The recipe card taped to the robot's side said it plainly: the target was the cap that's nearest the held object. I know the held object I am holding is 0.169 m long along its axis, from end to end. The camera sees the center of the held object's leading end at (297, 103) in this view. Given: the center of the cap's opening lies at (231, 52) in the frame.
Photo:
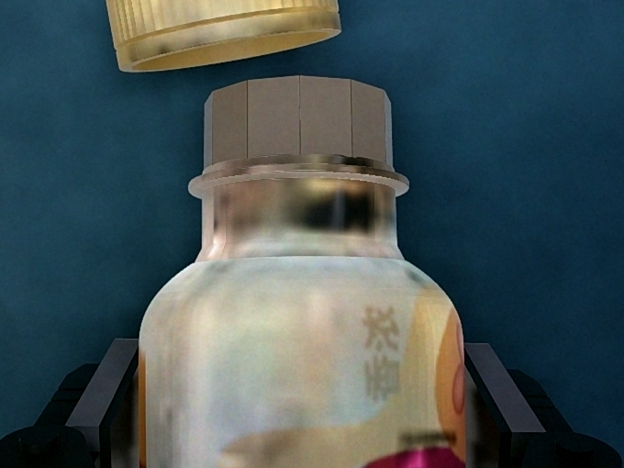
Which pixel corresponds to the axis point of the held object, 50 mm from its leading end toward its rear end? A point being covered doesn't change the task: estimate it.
(301, 381)
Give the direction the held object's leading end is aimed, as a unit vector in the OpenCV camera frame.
[-0.01, -0.99, 0.15]
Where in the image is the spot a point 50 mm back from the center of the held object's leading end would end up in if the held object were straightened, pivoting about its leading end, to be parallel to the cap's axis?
(342, 364)
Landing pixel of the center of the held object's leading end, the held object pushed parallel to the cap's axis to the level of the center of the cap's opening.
(287, 44)
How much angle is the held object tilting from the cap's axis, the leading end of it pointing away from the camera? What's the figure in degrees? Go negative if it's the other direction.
15
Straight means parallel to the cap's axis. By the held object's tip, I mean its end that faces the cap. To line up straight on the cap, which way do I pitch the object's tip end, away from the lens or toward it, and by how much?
Toward the lens, 15°
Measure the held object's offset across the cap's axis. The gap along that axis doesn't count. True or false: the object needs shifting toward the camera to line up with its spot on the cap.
True
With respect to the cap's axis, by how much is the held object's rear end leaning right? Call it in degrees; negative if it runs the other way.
-9
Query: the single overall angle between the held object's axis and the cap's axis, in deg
17 degrees
